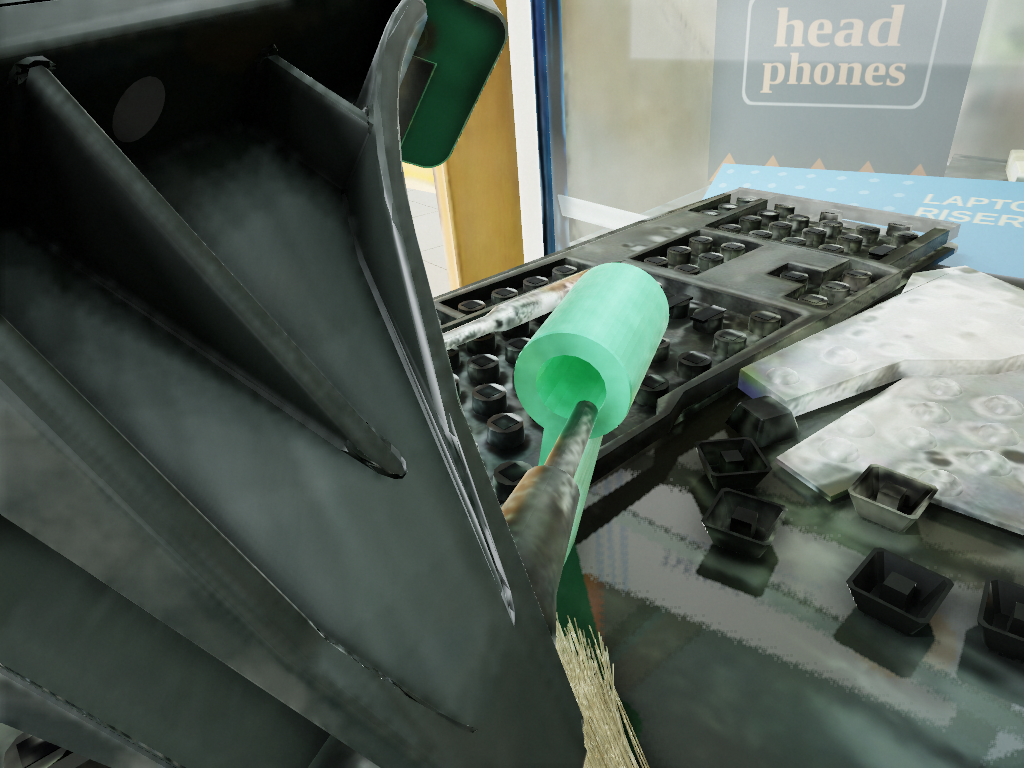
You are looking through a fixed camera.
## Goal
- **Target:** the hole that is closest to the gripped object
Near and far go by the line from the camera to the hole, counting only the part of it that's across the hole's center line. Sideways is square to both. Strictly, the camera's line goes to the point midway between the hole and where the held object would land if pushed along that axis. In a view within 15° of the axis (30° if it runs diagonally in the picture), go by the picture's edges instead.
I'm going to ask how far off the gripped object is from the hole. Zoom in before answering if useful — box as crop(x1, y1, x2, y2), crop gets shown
crop(440, 290, 680, 530)
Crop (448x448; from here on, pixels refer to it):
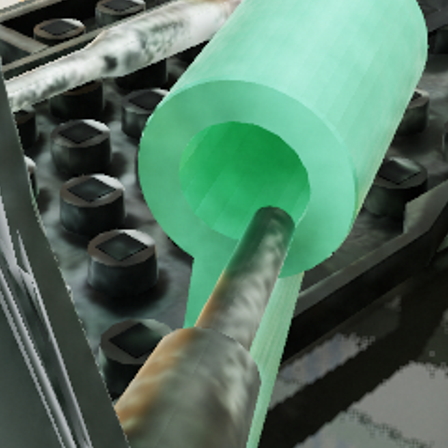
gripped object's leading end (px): (272, 225)
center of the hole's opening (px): (243, 183)
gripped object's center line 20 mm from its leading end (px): (216, 351)
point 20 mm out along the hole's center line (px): (174, 294)
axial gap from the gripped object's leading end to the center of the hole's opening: 2.9 mm
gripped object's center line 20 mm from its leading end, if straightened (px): (206, 346)
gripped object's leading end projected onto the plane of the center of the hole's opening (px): (281, 210)
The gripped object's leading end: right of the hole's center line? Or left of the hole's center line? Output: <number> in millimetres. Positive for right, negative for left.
4.5
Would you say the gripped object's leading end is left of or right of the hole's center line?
right
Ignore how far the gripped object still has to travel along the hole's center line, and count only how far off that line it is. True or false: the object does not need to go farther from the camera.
True
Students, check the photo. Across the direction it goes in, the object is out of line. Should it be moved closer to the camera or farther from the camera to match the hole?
Closer
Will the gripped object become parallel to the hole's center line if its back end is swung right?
no
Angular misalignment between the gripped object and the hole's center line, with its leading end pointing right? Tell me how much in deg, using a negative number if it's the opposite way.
-3
